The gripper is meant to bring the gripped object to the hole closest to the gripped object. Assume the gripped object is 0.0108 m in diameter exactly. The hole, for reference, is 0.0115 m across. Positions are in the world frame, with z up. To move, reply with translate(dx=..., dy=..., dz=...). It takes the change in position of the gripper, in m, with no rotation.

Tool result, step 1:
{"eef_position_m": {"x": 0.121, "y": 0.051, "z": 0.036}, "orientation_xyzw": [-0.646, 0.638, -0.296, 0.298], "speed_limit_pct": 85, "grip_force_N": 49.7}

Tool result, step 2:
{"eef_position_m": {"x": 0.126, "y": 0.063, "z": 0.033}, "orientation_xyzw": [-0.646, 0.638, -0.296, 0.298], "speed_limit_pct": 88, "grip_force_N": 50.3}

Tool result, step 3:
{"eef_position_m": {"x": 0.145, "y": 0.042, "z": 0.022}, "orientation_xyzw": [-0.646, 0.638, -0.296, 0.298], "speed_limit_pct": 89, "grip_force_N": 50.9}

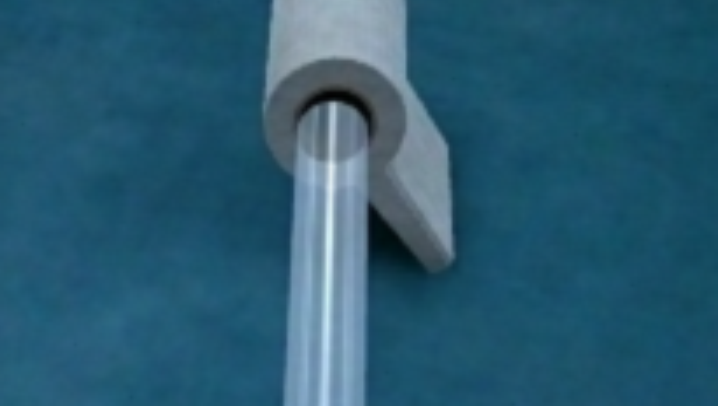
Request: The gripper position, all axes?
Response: {"x": 0.145, "y": 0.042, "z": 0.022}
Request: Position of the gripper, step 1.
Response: {"x": 0.121, "y": 0.051, "z": 0.036}
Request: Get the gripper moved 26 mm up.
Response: translate(dx=0.000, dy=0.000, dz=0.026)
